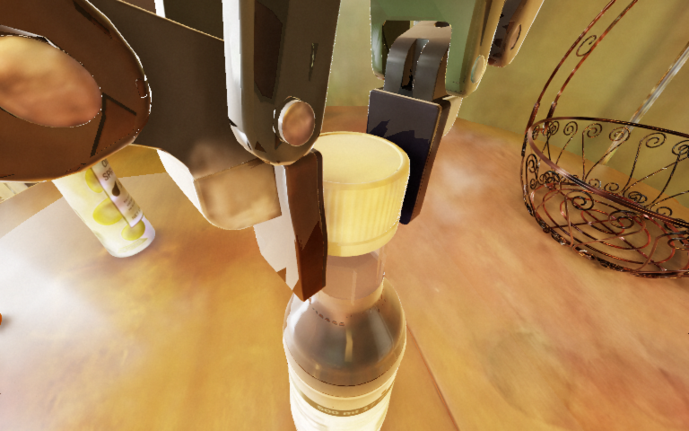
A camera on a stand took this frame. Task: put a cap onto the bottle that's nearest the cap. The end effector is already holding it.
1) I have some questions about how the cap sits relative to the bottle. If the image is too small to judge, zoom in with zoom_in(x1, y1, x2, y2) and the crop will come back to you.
zoom_in(240, 140, 420, 320)
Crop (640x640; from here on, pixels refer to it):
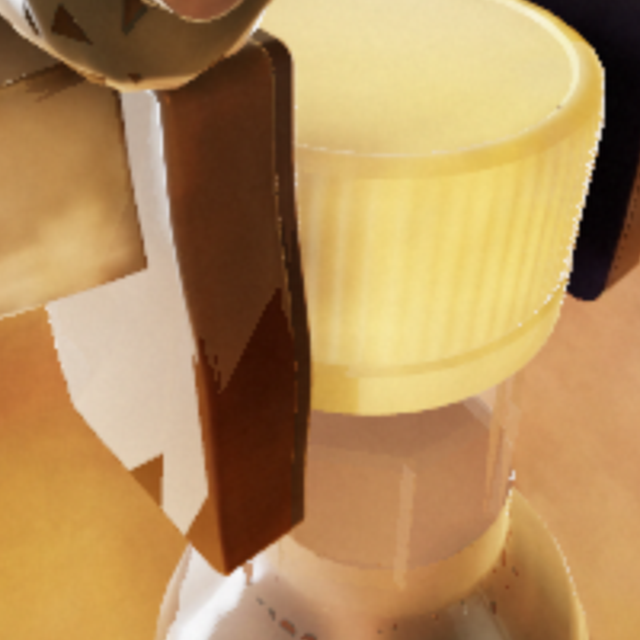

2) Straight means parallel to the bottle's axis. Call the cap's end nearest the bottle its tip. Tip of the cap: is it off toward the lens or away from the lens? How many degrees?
Toward the lens, 2°

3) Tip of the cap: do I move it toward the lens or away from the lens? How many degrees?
Away from the lens, 2°

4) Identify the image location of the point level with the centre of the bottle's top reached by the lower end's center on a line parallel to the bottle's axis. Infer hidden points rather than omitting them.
[363, 307]

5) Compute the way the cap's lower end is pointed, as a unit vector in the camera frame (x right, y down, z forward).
[-0.02, 0.77, 0.63]

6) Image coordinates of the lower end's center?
[364, 266]

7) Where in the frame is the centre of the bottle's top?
[371, 339]

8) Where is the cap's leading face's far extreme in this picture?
[368, 160]

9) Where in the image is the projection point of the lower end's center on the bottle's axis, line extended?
[372, 298]

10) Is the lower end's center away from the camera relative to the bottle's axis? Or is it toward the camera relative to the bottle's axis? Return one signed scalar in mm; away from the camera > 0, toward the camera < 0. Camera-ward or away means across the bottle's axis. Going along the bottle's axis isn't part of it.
3.9

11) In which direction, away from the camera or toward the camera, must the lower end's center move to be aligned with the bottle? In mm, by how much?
3.9 mm toward

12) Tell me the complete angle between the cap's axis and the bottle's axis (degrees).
2
